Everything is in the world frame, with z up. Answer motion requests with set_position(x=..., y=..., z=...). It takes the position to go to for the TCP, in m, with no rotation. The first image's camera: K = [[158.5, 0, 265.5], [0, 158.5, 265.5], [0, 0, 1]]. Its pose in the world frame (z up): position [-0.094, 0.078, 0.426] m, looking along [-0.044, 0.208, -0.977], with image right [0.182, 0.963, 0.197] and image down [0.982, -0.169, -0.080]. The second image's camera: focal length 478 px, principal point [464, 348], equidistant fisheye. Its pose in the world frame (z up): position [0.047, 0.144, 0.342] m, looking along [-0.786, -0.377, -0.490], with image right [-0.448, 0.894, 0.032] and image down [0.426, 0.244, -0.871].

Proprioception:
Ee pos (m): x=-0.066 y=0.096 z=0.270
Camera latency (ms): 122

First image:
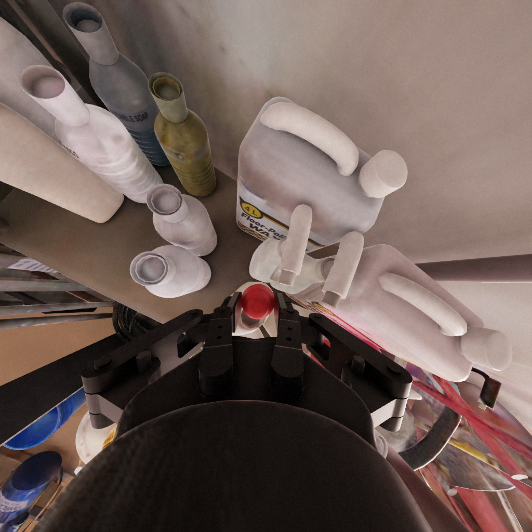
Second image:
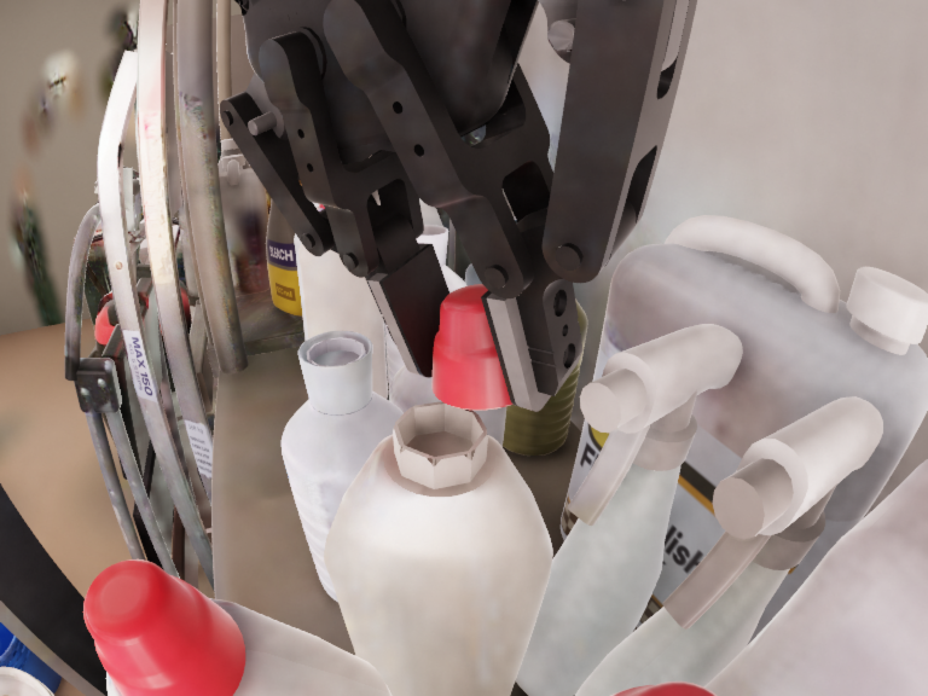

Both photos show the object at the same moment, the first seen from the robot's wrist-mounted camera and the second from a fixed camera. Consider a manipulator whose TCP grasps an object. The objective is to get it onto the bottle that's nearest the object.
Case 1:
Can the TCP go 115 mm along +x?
set_position(x=0.049, y=0.096, z=0.270)
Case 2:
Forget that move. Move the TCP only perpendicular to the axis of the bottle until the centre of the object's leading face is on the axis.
set_position(x=-0.049, y=0.088, z=0.270)
